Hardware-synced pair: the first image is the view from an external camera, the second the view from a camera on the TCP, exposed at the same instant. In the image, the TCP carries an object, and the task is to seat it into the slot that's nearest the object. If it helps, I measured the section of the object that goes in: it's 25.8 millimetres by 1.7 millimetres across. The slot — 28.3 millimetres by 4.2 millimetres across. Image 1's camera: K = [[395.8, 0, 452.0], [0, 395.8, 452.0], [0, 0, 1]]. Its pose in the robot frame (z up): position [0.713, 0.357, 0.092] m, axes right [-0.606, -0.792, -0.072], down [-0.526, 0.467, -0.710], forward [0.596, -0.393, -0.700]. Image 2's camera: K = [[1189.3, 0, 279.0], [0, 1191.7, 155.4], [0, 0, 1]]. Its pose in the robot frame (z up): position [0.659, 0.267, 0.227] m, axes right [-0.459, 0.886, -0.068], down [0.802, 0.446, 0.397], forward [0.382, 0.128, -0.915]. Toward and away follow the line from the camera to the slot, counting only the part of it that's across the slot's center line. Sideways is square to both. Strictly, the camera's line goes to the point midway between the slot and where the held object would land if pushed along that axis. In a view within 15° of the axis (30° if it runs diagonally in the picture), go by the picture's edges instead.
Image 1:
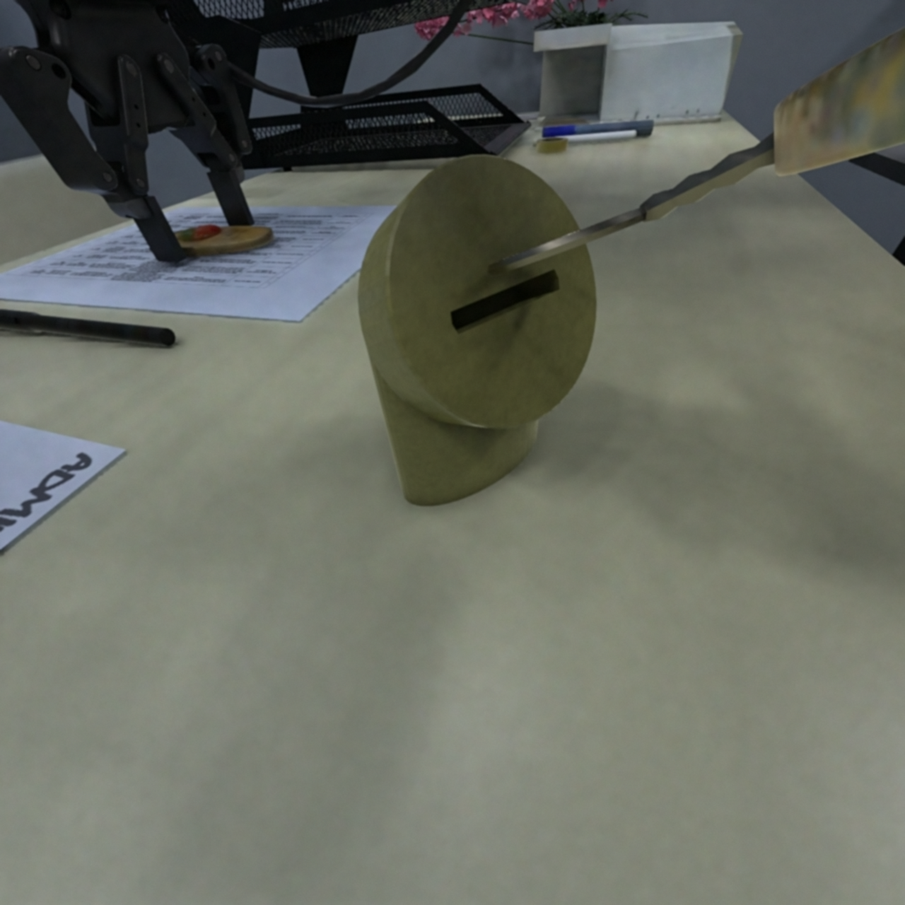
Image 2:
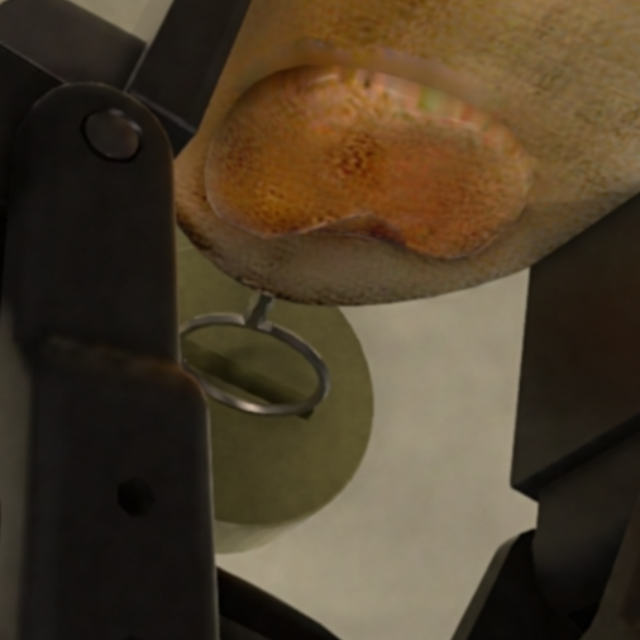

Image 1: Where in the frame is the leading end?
(514, 260)

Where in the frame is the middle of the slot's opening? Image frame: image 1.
(509, 299)

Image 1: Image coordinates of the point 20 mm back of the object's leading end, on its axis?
(599, 229)

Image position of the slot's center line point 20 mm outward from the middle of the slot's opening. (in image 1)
(590, 272)

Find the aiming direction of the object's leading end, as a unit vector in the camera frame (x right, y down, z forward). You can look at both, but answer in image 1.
[-0.49, -0.19, 0.85]

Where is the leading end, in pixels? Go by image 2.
(218, 399)

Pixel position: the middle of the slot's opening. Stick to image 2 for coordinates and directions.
(240, 376)

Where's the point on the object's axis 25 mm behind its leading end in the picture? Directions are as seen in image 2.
(281, 333)

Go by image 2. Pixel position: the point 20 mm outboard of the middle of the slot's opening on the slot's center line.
(284, 329)

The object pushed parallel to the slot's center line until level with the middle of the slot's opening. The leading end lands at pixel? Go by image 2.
(214, 402)

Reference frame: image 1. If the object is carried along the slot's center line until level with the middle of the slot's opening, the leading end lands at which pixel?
(509, 262)

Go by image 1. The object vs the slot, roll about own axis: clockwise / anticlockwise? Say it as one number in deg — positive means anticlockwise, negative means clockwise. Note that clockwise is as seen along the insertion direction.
0

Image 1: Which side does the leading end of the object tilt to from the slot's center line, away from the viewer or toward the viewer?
Away

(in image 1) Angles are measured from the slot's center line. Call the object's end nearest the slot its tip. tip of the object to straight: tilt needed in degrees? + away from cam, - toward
-2°

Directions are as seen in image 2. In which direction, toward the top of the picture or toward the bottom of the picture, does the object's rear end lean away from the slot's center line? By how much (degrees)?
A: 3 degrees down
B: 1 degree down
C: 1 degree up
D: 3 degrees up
D

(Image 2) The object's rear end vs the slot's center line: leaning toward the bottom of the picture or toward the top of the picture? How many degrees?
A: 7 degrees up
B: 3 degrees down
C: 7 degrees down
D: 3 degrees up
D
